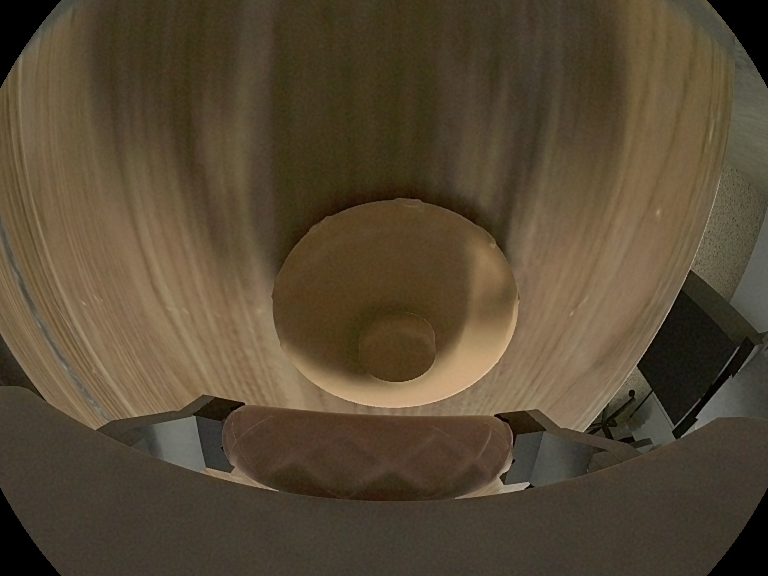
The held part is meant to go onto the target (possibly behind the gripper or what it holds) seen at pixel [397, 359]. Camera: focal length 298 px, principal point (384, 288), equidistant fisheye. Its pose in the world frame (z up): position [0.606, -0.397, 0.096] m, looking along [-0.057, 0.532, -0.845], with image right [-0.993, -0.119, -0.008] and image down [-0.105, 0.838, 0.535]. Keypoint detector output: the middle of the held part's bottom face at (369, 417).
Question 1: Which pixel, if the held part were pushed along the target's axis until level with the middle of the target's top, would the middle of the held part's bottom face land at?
(372, 359)
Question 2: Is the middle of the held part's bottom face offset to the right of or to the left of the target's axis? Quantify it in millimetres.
8.4 mm left
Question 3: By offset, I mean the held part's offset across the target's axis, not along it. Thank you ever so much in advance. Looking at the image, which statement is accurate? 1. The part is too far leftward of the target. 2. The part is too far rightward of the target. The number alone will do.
1
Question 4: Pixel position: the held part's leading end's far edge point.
(374, 419)
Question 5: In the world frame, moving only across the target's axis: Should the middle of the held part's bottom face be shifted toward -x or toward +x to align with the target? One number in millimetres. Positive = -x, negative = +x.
8.3
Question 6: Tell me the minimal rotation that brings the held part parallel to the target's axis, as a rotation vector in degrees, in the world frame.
[31, 2, 0]
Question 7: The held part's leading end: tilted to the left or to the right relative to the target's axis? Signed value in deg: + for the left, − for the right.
-1
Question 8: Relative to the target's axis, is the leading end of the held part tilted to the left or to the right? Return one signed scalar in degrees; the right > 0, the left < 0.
1
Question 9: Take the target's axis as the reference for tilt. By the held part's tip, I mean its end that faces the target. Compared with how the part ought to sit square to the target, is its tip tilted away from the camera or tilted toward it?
Toward it
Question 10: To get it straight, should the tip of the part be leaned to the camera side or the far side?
Lean it 32° to the far side.
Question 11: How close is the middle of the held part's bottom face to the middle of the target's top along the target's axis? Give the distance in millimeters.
22.9 mm
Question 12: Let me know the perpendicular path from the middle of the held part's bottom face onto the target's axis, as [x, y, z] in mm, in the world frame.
[-8.3, -0.9, 0.0]
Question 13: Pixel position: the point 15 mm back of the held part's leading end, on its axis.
(367, 469)
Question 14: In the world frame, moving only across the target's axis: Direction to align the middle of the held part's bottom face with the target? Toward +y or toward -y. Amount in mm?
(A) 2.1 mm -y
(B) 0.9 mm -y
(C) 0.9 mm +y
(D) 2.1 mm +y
B
